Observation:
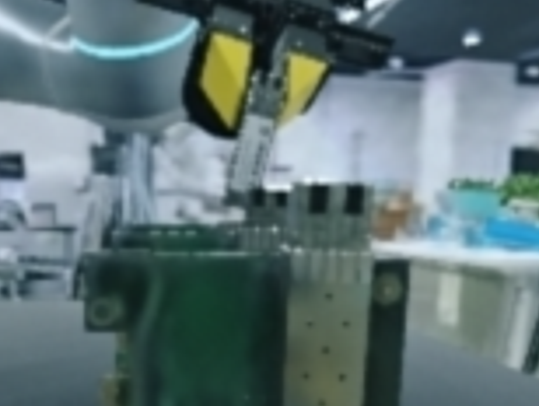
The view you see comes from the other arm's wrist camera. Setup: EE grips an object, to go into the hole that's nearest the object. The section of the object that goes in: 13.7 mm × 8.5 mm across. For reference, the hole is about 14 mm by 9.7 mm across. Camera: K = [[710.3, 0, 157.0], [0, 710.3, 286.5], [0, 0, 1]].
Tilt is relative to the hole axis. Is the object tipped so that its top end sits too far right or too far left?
right
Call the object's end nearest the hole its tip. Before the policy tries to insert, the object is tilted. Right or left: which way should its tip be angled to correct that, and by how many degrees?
Right, 12 degrees
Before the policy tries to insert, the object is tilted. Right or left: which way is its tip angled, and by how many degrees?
Left, 12 degrees
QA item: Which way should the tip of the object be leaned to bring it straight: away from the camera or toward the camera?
The tip should be leaned 16° away from the camera.
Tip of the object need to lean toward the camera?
No
